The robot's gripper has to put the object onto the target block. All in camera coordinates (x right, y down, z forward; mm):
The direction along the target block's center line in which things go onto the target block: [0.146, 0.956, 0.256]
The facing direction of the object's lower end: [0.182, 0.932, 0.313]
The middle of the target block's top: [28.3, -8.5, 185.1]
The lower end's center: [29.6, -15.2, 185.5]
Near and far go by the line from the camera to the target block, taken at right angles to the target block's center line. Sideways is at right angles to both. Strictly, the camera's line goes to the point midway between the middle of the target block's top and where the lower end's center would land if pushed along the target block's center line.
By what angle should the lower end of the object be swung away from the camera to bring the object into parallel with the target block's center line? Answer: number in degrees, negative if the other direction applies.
-4
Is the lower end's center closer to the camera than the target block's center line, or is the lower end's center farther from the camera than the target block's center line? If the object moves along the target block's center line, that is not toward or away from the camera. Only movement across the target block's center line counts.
Farther
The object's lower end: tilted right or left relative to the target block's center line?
Right
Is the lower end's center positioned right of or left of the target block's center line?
Right
